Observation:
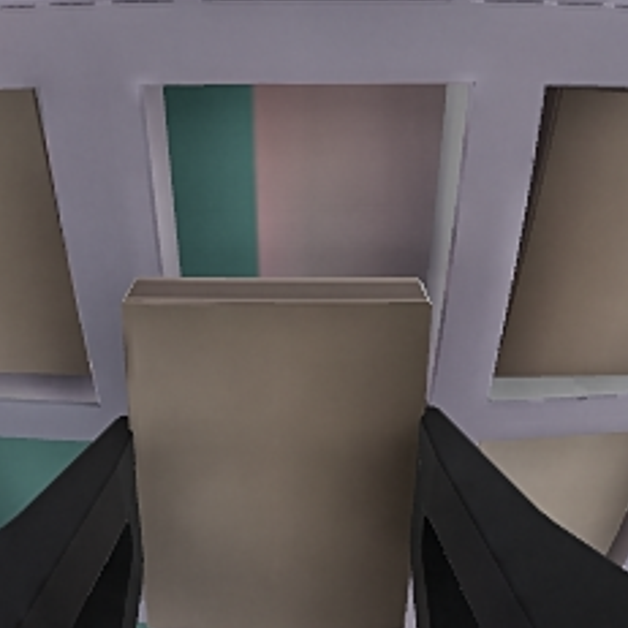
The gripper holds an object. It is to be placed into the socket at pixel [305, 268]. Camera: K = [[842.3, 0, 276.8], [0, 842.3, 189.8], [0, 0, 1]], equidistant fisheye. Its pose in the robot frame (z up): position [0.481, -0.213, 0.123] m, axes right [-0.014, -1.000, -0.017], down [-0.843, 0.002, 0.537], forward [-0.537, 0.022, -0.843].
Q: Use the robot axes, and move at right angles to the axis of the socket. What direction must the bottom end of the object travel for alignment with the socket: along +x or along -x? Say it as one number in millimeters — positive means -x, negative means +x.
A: -21
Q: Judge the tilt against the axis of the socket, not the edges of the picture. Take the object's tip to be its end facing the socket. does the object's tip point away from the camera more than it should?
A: yes
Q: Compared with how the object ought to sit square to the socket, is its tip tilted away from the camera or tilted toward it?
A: Away from the camera
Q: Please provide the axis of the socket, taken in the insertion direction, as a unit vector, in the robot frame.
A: [0.00, 0.00, -1.00]
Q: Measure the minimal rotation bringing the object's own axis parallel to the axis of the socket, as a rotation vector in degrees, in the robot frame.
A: [-1, -20, 0]
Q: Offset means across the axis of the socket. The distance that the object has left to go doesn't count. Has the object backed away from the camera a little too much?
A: Yes
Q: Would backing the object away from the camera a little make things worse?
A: Yes
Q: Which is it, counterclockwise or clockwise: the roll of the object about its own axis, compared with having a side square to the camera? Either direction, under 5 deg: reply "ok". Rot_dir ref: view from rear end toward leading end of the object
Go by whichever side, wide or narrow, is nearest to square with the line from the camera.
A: ok
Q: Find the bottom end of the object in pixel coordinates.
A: x=276, y=452
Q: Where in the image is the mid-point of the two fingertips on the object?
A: x=276, y=448
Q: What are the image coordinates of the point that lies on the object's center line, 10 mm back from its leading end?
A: x=276, y=490
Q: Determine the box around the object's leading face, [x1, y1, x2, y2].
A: [134, 275, 420, 592]
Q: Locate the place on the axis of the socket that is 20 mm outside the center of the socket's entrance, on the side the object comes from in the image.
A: x=307, y=371
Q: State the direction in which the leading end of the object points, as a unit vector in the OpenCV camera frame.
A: [0.01, -0.21, 0.98]
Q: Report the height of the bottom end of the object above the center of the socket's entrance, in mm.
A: 15
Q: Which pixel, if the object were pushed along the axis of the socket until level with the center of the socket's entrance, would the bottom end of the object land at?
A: x=278, y=377
